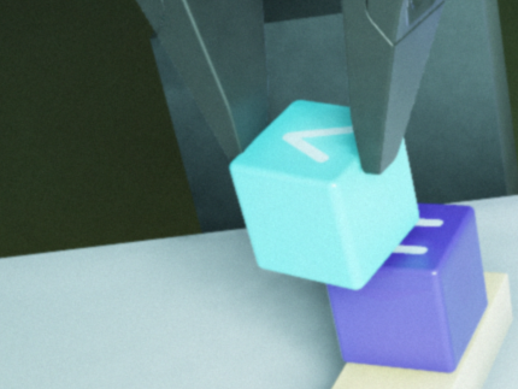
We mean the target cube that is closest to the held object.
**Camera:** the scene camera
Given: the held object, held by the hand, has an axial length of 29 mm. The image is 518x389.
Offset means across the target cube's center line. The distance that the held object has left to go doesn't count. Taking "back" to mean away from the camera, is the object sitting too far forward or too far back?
too far forward

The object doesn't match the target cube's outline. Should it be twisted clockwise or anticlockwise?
anticlockwise

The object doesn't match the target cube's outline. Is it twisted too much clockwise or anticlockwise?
clockwise

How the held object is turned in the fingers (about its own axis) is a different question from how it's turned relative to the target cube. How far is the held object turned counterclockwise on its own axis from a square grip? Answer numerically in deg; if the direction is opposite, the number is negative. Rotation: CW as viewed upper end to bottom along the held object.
-8

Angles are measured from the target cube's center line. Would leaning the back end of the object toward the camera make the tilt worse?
Yes

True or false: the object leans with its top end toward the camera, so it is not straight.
True

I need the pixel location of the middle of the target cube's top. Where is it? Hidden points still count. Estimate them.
(398, 233)

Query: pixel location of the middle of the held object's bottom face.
(339, 244)

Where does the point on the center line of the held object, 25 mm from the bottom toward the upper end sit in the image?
(317, 155)

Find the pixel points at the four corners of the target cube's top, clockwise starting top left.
(362, 197), (476, 203), (437, 272), (317, 263)

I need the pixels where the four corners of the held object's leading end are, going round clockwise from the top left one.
(320, 198), (423, 218), (360, 294), (254, 269)

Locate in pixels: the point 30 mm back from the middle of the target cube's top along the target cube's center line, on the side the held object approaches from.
(377, 120)

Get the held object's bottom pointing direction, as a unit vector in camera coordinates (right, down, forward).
[0.21, 0.79, 0.58]

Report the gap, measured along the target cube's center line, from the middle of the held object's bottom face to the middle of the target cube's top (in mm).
1.9 mm

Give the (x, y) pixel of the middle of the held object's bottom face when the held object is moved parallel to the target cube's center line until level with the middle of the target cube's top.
(340, 250)

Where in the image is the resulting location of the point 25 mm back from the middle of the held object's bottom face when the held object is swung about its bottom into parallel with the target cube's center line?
(320, 150)
